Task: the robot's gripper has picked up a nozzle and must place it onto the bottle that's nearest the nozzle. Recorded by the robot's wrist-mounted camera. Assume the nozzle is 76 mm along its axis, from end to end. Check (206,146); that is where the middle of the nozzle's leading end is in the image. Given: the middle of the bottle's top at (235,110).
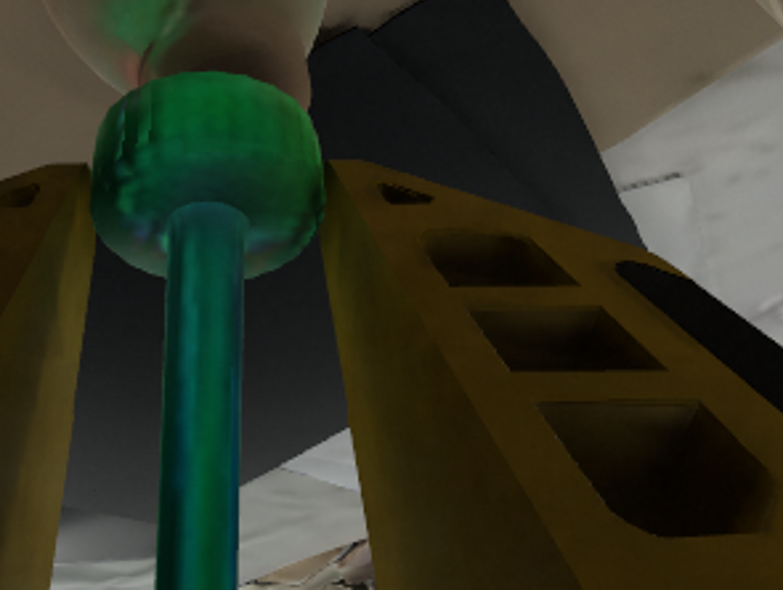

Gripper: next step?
Swing the nozzle's tail end 11° right, pivoting on its leading end. Move the nozzle 5.7 mm right and 1.3 mm away from the camera. Then push it straight on.
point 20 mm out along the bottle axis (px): (271,225)
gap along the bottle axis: 6.1 mm
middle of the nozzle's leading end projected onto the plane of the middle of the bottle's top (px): (198,115)
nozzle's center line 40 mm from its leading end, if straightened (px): (285,464)
